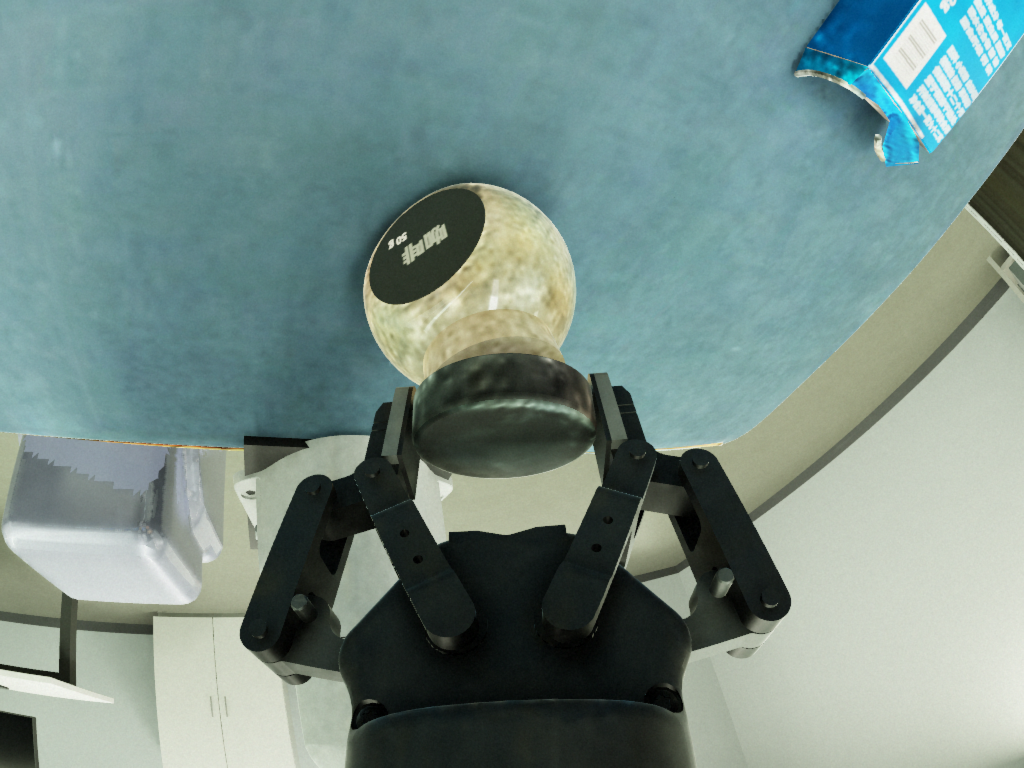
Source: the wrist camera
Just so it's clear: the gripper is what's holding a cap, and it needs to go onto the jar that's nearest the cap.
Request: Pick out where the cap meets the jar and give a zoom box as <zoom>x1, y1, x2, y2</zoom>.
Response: <zoom>340, 190, 660, 510</zoom>
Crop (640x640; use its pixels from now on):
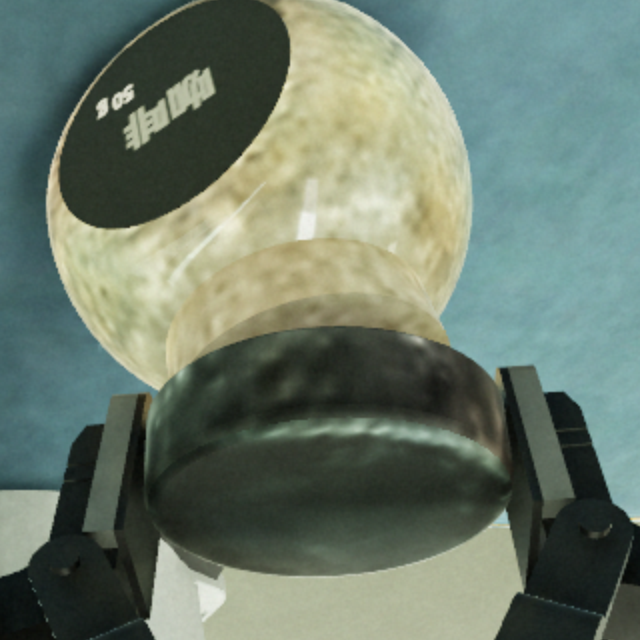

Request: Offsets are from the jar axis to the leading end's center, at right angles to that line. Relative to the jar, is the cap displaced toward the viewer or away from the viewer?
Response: Toward the viewer

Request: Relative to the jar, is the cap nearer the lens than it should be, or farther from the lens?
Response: Nearer

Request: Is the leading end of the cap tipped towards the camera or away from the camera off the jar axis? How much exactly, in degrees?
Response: 3° towards

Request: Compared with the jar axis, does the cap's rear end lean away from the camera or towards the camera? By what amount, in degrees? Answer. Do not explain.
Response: 3° away

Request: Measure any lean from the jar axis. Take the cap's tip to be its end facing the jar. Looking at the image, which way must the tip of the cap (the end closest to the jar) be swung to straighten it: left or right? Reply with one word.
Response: left

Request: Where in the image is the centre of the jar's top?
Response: (314, 392)

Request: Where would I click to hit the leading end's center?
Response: (325, 429)

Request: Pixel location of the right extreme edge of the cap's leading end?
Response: (503, 408)

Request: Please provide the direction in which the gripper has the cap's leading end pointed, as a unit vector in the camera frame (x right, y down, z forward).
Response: [-0.06, -0.85, 0.53]

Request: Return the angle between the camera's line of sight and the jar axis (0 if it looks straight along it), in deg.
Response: 54

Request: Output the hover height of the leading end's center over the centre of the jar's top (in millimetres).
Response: 10.0

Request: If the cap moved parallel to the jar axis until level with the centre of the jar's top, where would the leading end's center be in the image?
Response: (313, 385)

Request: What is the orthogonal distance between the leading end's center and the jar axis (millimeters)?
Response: 2.1
